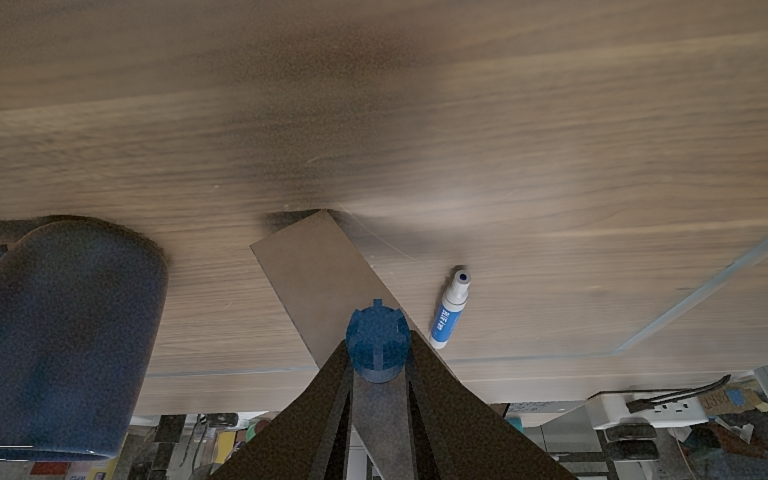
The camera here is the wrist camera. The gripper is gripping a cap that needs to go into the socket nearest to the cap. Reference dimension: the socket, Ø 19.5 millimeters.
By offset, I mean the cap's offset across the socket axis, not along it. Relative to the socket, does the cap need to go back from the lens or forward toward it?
Back from the lens, 6.2 mm.

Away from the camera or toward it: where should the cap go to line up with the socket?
Away from it

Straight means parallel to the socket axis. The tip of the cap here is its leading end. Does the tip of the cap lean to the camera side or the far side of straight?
It leans to the far side, by 3°.

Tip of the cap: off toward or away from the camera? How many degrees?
Away, 3°
